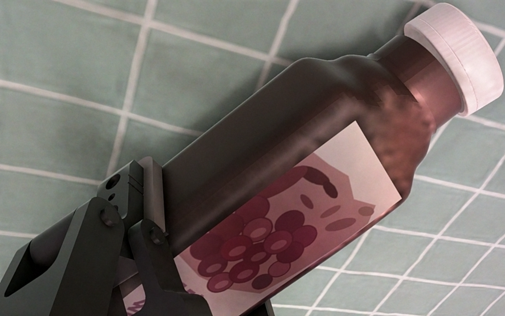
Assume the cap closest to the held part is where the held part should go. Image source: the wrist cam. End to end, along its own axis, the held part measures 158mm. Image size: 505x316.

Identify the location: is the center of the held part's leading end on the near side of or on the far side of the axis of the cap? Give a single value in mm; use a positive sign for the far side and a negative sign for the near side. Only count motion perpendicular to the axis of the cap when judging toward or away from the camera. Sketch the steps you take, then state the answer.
Leading end at (425, 75), cap at (434, 70)
Gap along the axis ≈ 4.0 mm
Pushed straight in, it lands at (436, 69)
Its miss has a component of 2.4 px to the near side
Scale that way ≈ 0.65 px/mm
Offset = 2.4 / 0.65 = 3.7 mm
=> -3.7
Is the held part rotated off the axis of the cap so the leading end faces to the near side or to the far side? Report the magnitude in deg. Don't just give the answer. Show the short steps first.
If it were straight, the held part would be seen about 79° from end-on
It's seen about 71° from end-on
Its back end leans 79 - 71 = 8° to the near side, so its leading end points to the far side
=> Far side, 8 degrees
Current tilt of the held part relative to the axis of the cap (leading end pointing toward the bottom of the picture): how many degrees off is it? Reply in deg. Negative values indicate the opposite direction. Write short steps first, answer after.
Leading end at (425, 75)
50 mm back along its center line: (316, 158)
If it were straight, that would be at (308, 147)
The difference has a component of 13.7 px toward the bottom of the picture
At about 2.63 px/mm, that's 13.7 / 2.63 = 5.2 mm
Its back end leans asin(5.2 / 50) = 6° that way, so its leading end points toward the top of the picture
=> -6
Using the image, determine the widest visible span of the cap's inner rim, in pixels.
99 px
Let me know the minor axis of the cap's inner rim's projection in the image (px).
24 px
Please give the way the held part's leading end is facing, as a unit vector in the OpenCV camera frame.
[0.79, -0.61, -0.08]
